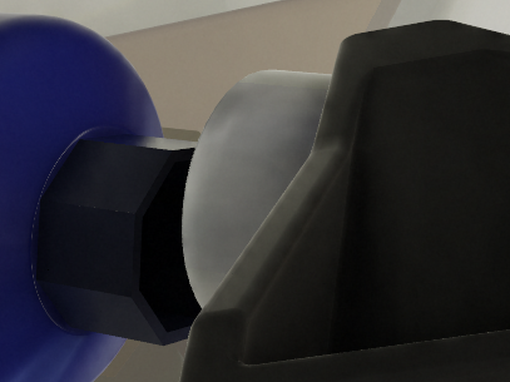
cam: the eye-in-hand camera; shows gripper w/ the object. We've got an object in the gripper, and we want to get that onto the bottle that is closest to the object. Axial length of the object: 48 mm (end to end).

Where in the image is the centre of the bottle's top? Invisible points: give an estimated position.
[191, 243]
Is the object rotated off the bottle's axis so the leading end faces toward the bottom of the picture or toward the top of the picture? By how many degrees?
0.3 deg up
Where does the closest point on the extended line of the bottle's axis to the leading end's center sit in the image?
[264, 255]
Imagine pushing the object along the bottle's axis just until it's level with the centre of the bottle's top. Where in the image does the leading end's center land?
[182, 189]
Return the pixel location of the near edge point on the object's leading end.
[182, 186]
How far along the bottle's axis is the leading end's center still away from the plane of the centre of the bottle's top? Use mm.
10.1 mm
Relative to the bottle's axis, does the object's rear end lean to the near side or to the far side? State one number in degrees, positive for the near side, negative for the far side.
-0.3
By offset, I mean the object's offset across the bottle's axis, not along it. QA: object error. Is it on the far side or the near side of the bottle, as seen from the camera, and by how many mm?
Near side, 3.5 mm
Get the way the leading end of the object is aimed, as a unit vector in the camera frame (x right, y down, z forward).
[-0.85, -0.02, 0.52]
